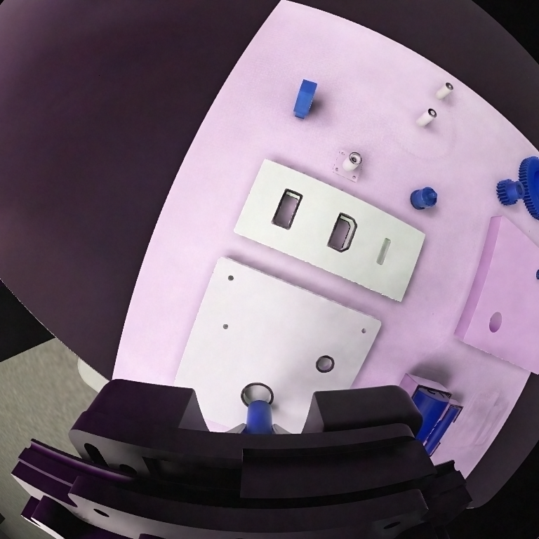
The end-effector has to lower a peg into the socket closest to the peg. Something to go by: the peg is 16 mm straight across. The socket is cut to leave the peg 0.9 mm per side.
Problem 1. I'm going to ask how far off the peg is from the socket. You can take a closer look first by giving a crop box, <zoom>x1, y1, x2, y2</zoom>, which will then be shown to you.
<zoom>200, 360, 300, 460</zoom>
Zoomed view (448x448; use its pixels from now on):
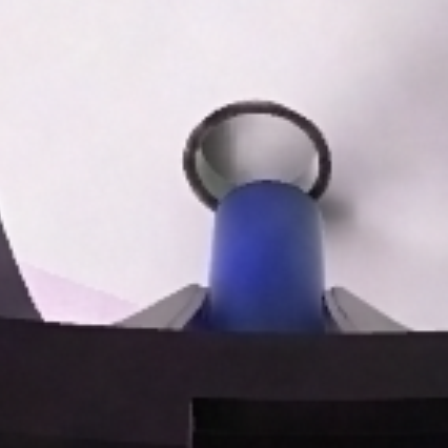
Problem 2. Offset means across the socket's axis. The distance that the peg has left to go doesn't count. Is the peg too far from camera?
Yes
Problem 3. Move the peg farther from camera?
No
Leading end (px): [268, 222]
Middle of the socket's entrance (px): [257, 165]
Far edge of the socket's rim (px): [255, 215]
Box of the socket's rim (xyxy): [195, 113, 318, 215]
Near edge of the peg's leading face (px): [270, 178]
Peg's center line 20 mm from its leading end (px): [266, 302]
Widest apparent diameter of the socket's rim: 124 px
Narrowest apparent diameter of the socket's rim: 101 px
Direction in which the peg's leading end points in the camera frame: [-0.02, -0.07, 1.00]
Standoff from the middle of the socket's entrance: 3.7 mm
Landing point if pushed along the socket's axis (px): [268, 209]
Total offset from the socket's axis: 8.1 mm
